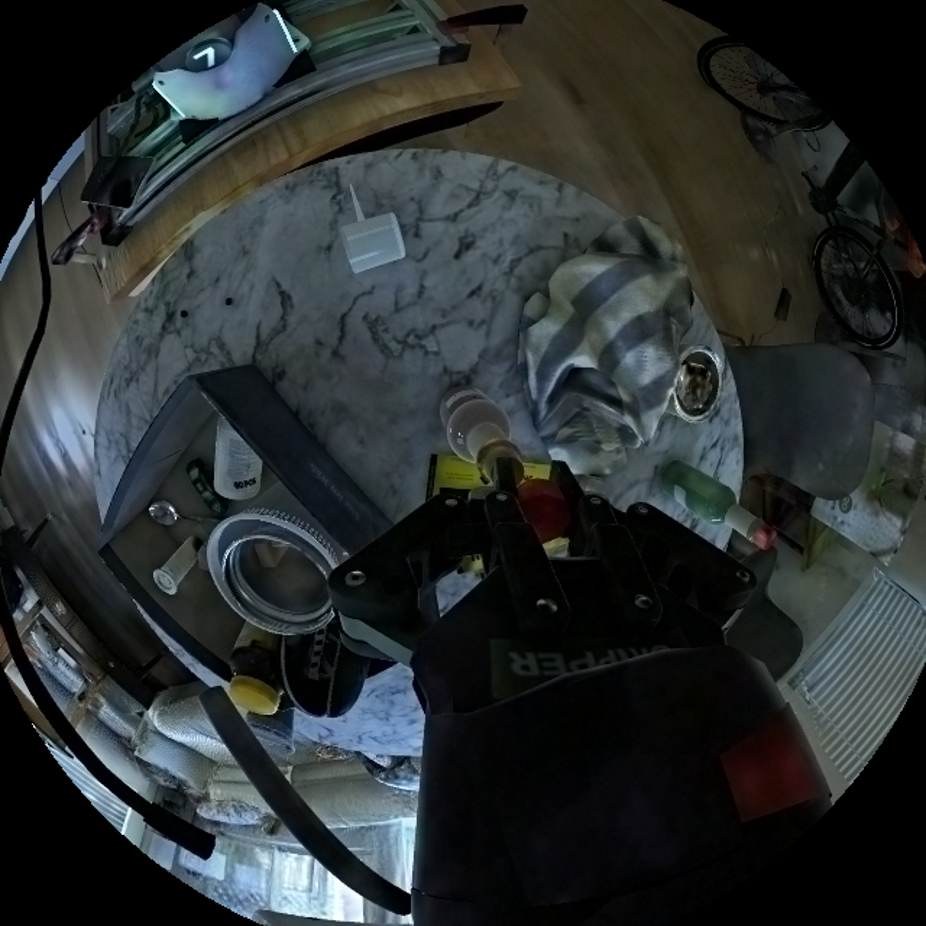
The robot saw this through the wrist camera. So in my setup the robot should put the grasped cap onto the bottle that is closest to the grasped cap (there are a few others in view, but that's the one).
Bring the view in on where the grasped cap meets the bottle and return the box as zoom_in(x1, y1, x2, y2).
zoom_in(460, 420, 610, 570)
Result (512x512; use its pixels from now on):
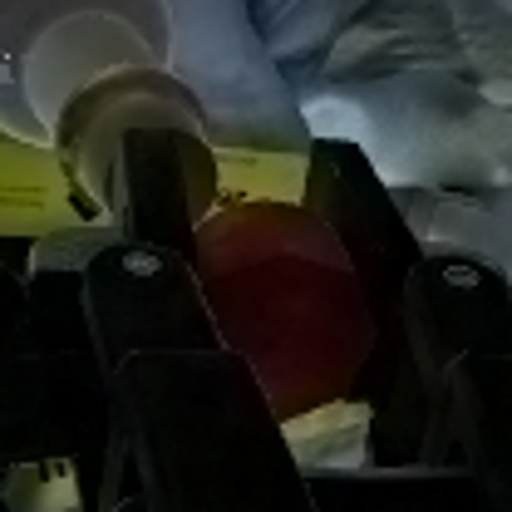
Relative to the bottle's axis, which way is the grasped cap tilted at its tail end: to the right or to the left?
Left
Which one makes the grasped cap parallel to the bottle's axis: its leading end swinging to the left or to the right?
Left
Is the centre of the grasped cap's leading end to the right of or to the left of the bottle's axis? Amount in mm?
Right, 4.5 mm
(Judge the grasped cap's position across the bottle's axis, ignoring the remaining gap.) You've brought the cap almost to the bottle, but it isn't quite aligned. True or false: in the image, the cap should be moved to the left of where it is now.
True
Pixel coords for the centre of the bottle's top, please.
(162, 185)
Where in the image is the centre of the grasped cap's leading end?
(259, 282)
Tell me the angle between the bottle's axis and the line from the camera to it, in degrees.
26°
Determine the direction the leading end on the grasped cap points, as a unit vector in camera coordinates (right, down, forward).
[0.01, -0.38, 0.92]
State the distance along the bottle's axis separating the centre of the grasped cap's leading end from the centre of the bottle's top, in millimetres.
33.5 mm
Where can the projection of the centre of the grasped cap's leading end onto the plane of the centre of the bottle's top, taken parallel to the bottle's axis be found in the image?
(190, 186)
